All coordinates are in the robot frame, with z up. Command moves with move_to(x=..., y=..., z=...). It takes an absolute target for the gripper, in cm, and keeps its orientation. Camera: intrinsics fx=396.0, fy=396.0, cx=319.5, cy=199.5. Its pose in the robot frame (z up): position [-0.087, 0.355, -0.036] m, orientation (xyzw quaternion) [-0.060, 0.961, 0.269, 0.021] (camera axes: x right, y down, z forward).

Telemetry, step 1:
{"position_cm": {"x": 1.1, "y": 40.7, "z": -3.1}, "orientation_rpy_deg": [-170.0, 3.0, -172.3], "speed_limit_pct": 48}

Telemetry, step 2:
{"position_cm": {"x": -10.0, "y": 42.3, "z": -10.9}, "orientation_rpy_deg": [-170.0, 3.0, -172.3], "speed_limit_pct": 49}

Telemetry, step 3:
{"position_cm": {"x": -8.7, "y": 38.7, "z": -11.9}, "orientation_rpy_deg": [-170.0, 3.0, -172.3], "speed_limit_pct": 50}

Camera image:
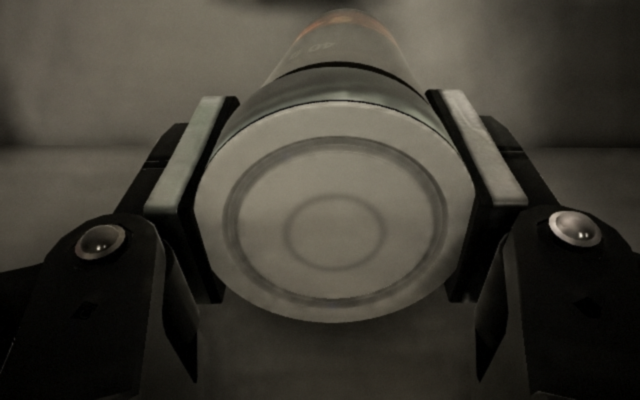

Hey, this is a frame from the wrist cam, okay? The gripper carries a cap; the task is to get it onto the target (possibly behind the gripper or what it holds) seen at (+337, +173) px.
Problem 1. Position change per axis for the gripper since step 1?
{"x": -9.8, "y": -2.0, "z": -8.8}

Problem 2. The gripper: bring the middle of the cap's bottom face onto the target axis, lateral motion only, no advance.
move_to(x=-8.8, y=38.8, z=-11.9)
